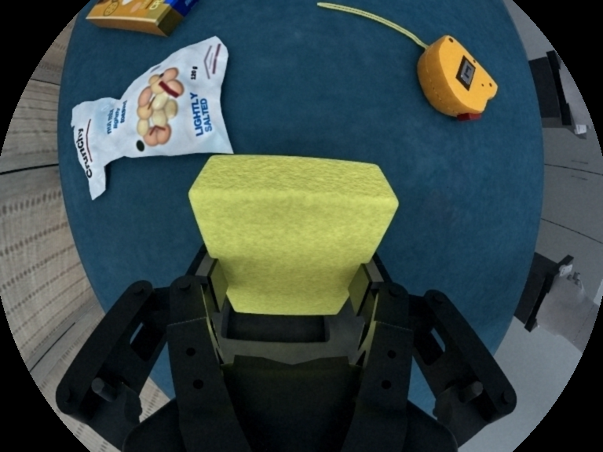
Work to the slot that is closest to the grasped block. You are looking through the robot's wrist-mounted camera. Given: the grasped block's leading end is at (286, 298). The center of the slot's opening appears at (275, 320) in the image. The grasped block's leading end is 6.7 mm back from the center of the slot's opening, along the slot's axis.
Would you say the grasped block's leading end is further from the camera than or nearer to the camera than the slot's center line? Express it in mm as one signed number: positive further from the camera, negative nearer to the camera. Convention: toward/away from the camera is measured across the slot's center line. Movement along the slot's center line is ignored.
14.9

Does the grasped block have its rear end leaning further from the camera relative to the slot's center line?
Yes

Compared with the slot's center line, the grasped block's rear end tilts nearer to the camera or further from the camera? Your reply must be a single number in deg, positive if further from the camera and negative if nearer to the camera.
2

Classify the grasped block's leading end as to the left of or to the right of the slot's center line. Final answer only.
Right

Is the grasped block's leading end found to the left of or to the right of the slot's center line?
Right
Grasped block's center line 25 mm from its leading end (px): (287, 280)
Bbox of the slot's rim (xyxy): [220, 297, 330, 341]
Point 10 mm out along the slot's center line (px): (275, 316)
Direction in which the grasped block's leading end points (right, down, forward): [-0.09, 0.69, 0.71]
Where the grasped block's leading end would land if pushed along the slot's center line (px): (286, 301)
